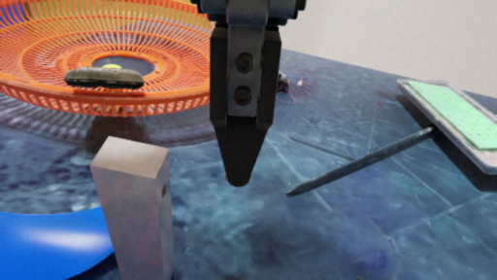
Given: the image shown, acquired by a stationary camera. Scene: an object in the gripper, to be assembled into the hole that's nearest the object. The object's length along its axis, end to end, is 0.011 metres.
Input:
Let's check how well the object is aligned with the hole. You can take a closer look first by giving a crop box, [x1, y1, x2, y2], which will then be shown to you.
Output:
[140, 90, 280, 230]
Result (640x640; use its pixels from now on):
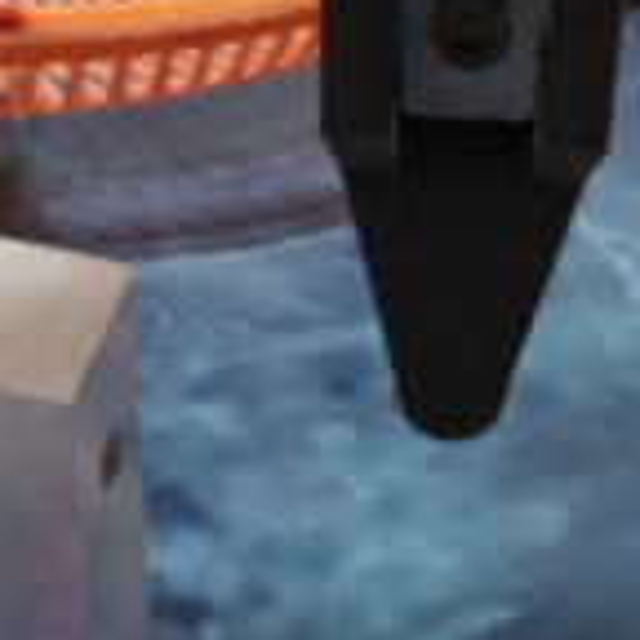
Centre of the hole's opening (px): (113, 451)
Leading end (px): (386, 381)
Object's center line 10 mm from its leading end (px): (499, 408)
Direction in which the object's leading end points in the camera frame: [-0.97, -0.23, 0.02]
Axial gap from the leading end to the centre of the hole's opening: 21.9 mm
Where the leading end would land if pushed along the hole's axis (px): (137, 330)

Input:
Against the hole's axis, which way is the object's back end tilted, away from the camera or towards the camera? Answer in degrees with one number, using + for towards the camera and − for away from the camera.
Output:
-1

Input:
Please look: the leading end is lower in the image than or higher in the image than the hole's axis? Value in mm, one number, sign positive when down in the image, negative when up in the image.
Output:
-10.6

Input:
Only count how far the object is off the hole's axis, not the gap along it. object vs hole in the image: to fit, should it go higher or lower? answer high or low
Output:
low
